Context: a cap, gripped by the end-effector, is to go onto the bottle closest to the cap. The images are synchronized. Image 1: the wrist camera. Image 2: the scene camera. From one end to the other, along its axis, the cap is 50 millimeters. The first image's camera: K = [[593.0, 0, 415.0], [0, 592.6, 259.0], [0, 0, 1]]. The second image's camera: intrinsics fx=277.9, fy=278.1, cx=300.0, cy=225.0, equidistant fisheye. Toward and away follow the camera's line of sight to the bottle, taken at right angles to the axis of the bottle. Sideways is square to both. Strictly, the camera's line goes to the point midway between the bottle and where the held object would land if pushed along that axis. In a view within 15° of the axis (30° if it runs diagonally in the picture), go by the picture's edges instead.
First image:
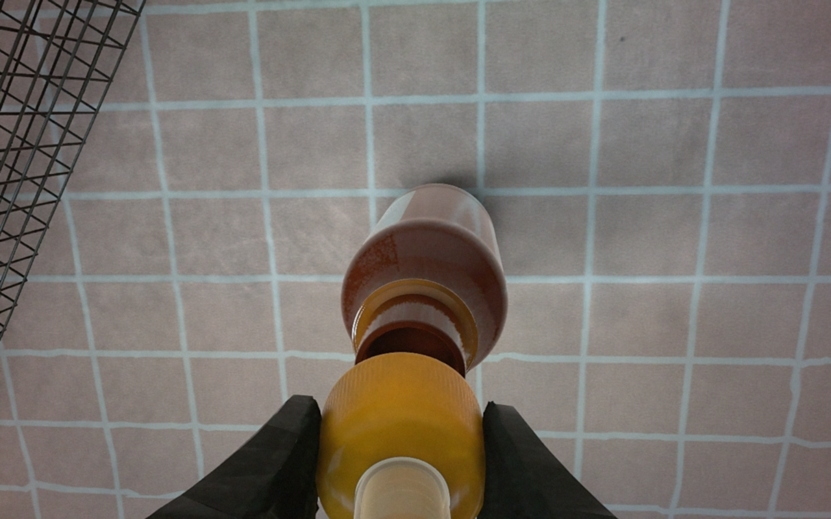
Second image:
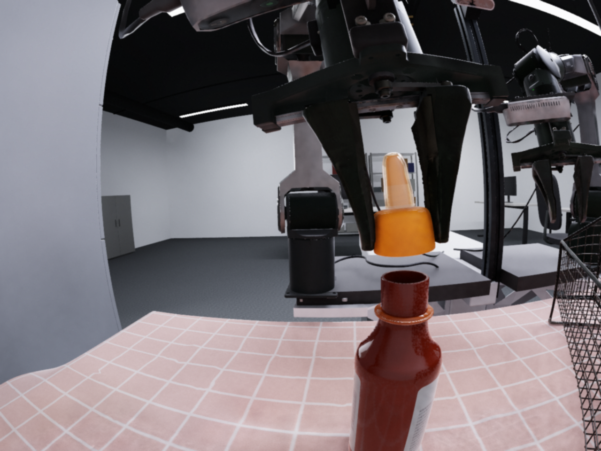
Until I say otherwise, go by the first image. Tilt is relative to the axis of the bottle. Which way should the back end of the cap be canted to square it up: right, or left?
It should be canted left.

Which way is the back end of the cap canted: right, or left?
It's canted right.

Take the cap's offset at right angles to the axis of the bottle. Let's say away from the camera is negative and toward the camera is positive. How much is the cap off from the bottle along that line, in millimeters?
-5.3 mm
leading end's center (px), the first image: x=401, y=424
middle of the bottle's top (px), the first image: x=409, y=373
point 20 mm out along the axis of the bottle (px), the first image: x=400, y=420
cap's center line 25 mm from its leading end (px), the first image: x=399, y=508
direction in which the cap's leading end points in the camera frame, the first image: [0.00, -0.27, 0.96]
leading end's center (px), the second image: x=404, y=249
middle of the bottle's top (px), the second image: x=405, y=276
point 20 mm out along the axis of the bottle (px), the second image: x=406, y=237
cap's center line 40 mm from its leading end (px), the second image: x=396, y=171
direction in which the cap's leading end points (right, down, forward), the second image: [0.13, 0.99, 0.08]
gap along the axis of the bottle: 12.6 mm
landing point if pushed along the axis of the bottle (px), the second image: x=404, y=273
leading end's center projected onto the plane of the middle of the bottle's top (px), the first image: x=407, y=394
